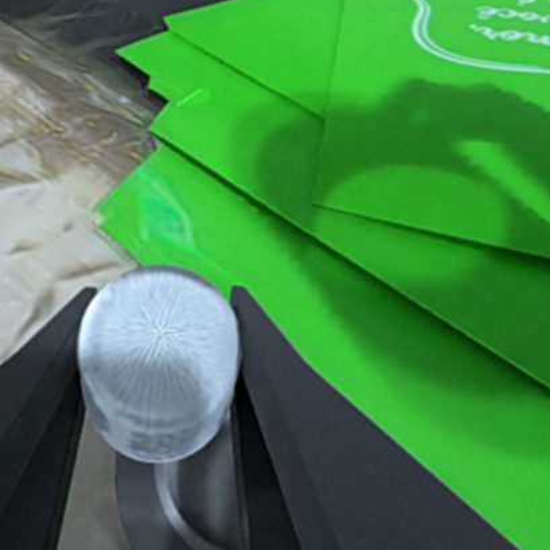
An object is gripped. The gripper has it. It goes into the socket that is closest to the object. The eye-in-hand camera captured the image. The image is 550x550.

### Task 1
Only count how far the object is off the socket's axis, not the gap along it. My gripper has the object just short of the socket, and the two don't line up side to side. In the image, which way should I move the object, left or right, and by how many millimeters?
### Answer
Right, 17 mm
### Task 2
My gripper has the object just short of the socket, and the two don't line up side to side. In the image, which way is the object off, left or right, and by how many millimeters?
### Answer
Left, 17 mm
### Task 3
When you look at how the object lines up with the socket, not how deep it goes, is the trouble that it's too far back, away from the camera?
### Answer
Yes
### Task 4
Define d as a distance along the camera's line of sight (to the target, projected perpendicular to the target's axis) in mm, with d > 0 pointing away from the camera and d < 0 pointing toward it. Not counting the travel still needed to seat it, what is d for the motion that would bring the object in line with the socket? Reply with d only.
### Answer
-7
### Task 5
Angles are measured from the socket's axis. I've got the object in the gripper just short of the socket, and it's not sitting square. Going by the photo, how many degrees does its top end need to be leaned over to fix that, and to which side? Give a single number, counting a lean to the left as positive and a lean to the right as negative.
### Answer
4°
